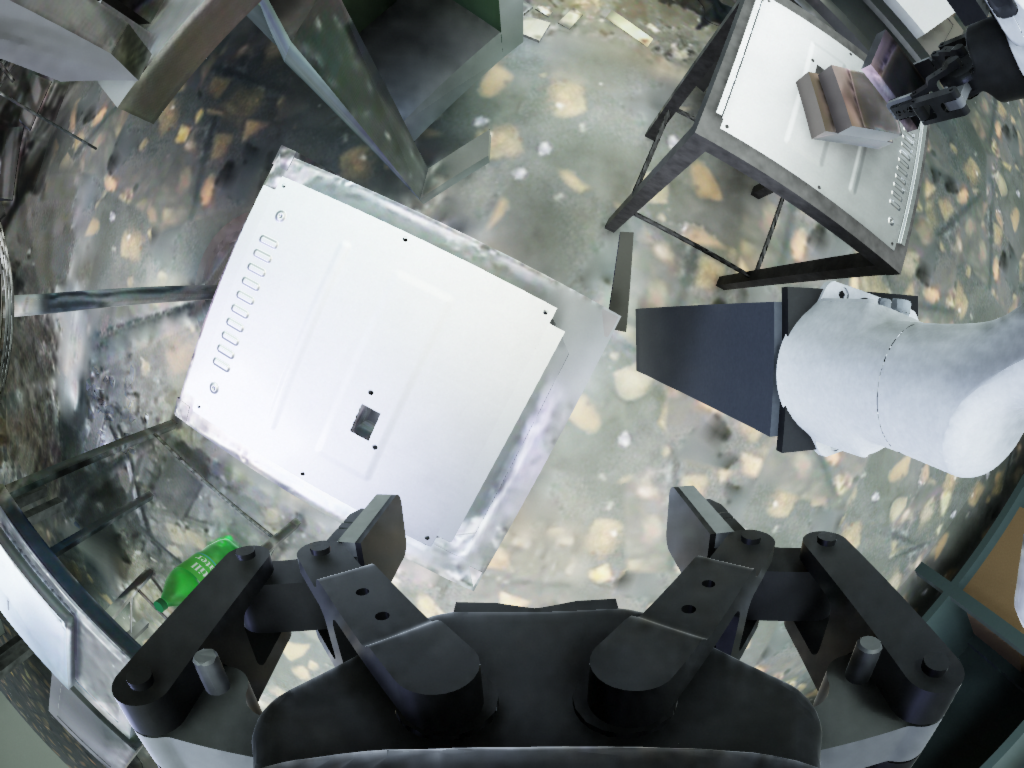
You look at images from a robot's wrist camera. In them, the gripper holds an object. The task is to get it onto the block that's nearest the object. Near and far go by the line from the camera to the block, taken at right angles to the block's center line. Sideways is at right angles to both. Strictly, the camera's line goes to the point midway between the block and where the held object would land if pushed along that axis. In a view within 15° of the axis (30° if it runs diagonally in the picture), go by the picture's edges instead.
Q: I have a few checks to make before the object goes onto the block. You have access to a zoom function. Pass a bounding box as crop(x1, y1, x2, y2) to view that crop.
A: crop(810, 10, 960, 160)
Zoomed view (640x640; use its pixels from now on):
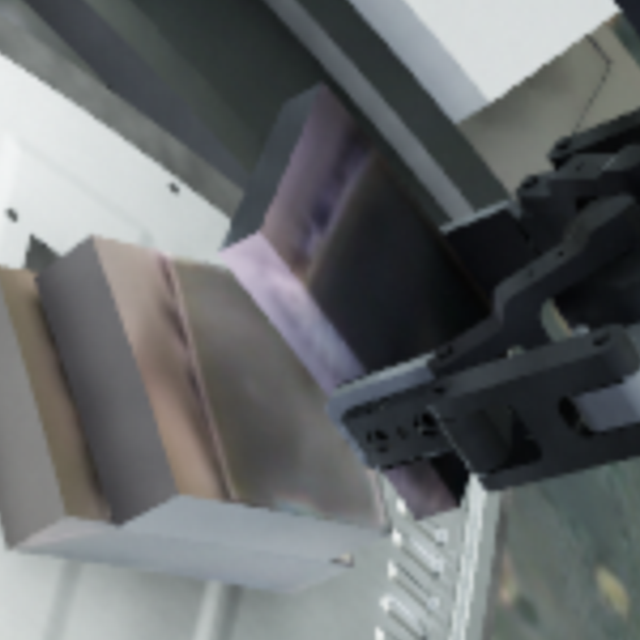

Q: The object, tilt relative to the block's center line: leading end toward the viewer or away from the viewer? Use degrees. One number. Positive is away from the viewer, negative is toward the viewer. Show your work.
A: If it were straight, the object would be seen about 53° from end-on
It's seen about 55° from end-on
Its back end leans 55 - 53 = 2° away from the viewer, so its leading end points toward the viewer
So: -2

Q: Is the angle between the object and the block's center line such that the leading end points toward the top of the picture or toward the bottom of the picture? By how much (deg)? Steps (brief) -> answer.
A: Leading end at (354, 305)
10 mm back along its center line: (380, 293)
If it were straight, that would be at (378, 291)
The difference has a component of 3.4 px toward the bottom of the picture
At about 4.19 px/mm, that's 3.4 / 4.19 = 0.8 mm
Its back end leans asin(0.8 / 10) = 5° that way, so its leading end points toward the top of the picture
So: Up, 5°

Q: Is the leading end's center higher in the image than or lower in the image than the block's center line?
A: Higher

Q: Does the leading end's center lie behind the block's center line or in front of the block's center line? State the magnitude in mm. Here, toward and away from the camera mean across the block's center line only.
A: In front, 1.3 mm
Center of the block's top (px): (251, 385)
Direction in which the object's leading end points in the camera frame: [-0.05, -0.19, 0.98]
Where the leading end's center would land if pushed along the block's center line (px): (239, 372)
